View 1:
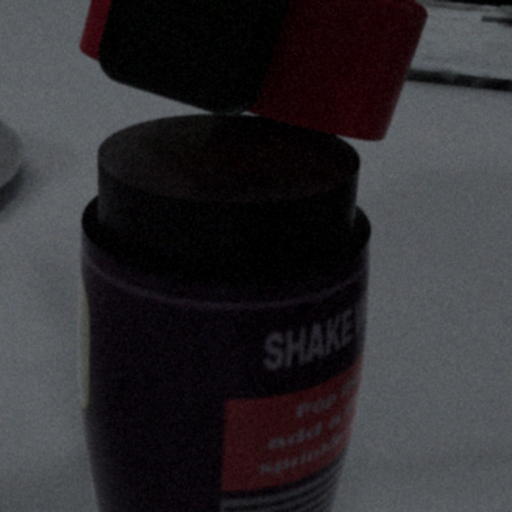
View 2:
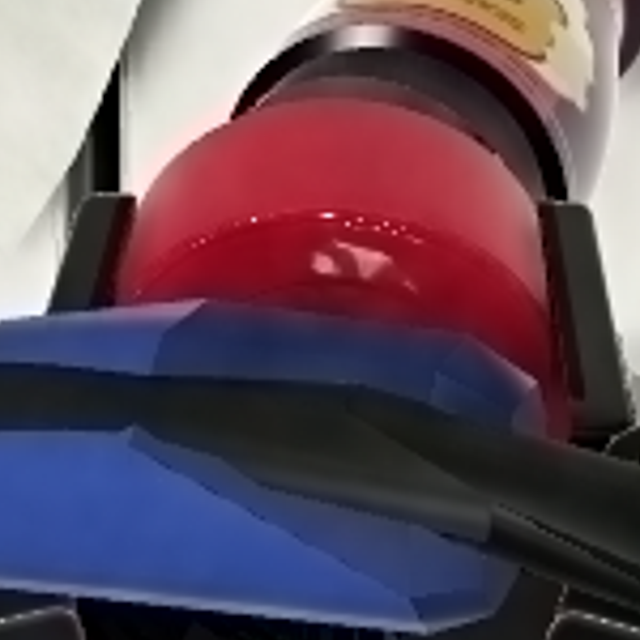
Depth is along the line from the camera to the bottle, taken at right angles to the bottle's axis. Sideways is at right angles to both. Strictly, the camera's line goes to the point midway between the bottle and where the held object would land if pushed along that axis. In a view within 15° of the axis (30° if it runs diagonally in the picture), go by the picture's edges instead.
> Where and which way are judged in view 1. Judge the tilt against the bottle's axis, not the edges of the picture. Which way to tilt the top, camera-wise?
Toward the camera.

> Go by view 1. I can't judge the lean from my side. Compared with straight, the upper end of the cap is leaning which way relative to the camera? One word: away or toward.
away

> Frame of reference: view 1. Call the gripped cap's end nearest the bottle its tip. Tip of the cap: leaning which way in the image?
Left

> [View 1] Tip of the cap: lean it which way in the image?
Right

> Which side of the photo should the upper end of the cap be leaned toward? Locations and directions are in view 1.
The left.
